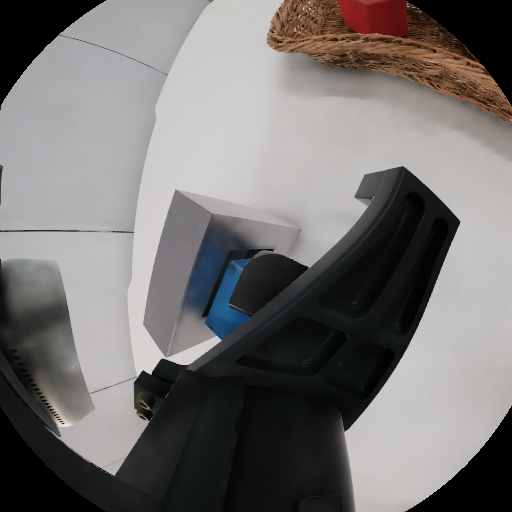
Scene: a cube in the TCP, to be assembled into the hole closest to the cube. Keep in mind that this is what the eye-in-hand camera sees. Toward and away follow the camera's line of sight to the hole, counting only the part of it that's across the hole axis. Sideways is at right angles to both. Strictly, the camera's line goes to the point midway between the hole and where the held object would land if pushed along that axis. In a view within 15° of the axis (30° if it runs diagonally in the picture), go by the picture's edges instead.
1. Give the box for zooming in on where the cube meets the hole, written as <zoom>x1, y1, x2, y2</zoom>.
<zoom>140, 210, 300, 370</zoom>
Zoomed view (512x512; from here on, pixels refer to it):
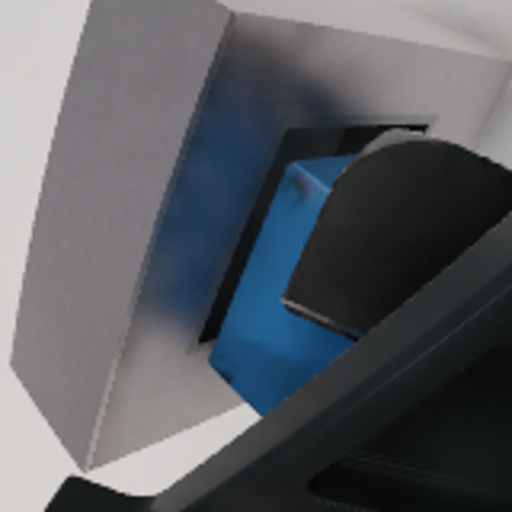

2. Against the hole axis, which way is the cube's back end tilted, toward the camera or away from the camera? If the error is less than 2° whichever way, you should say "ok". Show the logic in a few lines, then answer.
If it were straight, the cube would be seen about 65° from end-on
It's seen about 65° from end-on
Its back end leans 65 - 65 = 0°
Final answer: ok
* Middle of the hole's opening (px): [320, 228]
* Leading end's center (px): [321, 249]
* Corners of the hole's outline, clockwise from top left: [285, 127], [430, 123], [343, 292], [196, 345]
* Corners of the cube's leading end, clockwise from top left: [285, 159], [425, 145], [344, 307], [204, 363]
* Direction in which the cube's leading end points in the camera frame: [-0.73, -0.51, 0.46]
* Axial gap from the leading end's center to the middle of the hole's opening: 1.5 mm
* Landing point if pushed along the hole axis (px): [316, 245]
